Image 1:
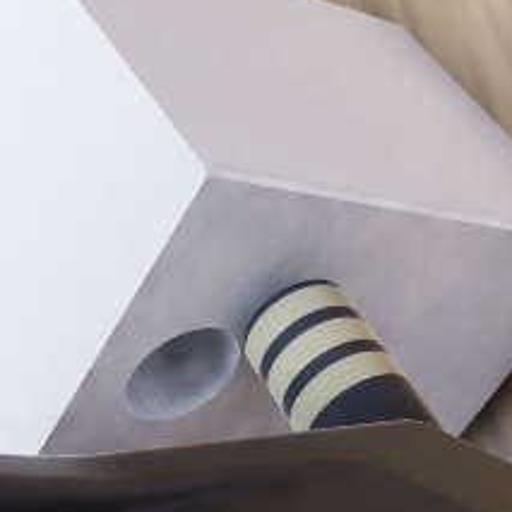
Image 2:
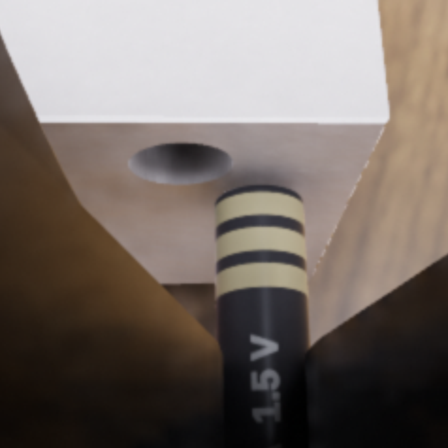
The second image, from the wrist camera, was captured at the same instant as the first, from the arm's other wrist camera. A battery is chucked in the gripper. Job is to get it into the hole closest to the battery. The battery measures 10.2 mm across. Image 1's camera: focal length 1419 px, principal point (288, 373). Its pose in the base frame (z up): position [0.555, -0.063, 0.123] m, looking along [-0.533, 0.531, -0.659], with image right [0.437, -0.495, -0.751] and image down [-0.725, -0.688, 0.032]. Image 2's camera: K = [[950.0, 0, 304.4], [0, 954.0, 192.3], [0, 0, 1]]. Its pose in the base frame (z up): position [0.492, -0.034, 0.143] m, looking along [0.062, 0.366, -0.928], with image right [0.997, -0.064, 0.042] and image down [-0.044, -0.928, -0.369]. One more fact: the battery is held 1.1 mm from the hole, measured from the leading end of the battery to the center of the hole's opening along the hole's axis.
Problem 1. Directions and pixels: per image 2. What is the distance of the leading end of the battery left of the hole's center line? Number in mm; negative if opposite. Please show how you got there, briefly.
Leading end at (258, 193), hole at (181, 164)
Gap along the axis ≈ 1.1 mm
Pushed straight in, it lands at (258, 184)
Its miss has a component of 76.4 px right
Scale that way ≈ 8.92 px/mm
Offset = 76.4 / 8.92 = 8.6 mm
=> -8.6
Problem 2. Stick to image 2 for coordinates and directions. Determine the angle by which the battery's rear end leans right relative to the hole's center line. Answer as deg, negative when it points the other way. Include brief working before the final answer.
Leading end at (258, 193)
20 mm back along its center line: (264, 365)
If it were straight, that would be at (267, 365)
The difference has a component of 3.3 px left
At about 9.3 px/mm, that's 3.3 / 9.3 = 0.4 mm
Its rear end leans asin(0.4 / 20) = 1° that way, so its leading end points right
=> -1
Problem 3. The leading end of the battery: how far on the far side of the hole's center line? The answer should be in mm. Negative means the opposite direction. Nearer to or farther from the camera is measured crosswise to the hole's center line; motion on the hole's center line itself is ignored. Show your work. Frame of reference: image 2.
Image 2: leading end at (258, 193), hole at (181, 164)
Image 1: leading end at (286, 312), hole at (183, 375)
Let g be the gap along the axis, d the offset away from image 2's camera, and s the offset to the right in image 2
s ≈ 8.6 mm
In image 2 it looks 3.4 mm out along the axis: 0.92 g + 0.4 d - 0.02 s = 3.4
In image 1 it looks 10.6 mm across the axis (right is positive): 0.66 d + 0.75 s = 10.6
Solving: g = 1.1 mm, d = 6.3 mm
=> 6.3
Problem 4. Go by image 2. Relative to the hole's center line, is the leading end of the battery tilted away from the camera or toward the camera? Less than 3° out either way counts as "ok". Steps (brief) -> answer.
If it were straight, the battery would be seen about 68° from end-on
It's seen about 67° from end-on
Its rear end leans 68 - 67 = 1° toward the camera, so its leading end points away from the camera
=> ok
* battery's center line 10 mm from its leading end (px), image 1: (343, 393)
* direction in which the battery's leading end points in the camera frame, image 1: [-0.47, -0.70, 0.54]
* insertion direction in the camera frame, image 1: [-0.49, -0.69, 0.53]
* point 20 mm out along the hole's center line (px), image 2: (184, 346)
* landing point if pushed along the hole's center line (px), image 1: (280, 304)
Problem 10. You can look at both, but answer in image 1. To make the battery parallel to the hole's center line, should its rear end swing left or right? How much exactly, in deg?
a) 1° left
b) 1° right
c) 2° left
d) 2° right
d
